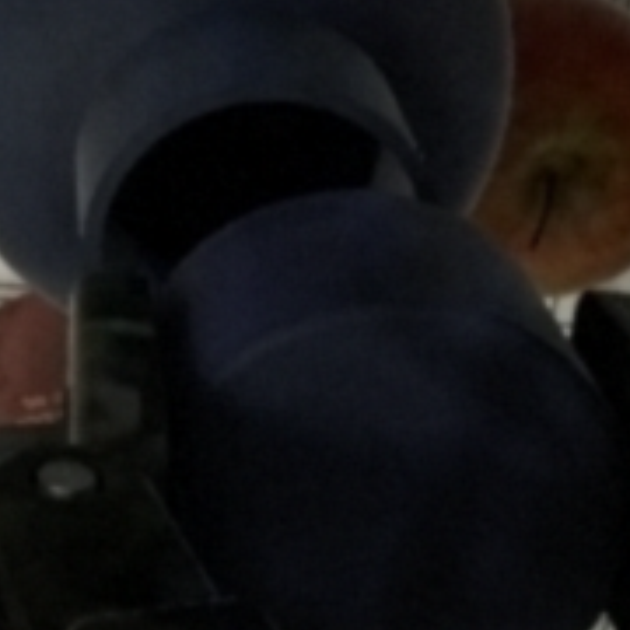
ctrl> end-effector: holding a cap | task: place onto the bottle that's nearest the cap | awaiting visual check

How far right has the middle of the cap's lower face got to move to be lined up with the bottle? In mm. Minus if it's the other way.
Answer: -3.8
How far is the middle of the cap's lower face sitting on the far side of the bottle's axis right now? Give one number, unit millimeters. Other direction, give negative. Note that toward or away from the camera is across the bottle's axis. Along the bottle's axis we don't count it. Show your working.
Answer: Leading end at (339, 389), bottle at (261, 249)
Gap along the axis ≈ 10.8 mm
Pushed straight on, it lands at (323, 333)
Its miss has a component of 97.6 px farther from the camera
Scale that way ≈ 8.53 px/mm
Offset = 97.6 / 8.53 = 11.4 mm
Answer: +11.4
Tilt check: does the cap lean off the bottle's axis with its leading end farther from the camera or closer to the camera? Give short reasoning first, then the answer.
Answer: If it were straight, the cap would be seen about 33° from end-on
It's seen about 28° from end-on
Its rear end leans 33 - 28 = 5° closer to the camera, so its leading end points farther from the camera
Answer: Farther
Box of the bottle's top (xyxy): [82, 82, 442, 402]
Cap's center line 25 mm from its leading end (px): (381, 520)
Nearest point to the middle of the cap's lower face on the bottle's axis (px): (274, 301)
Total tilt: 6°
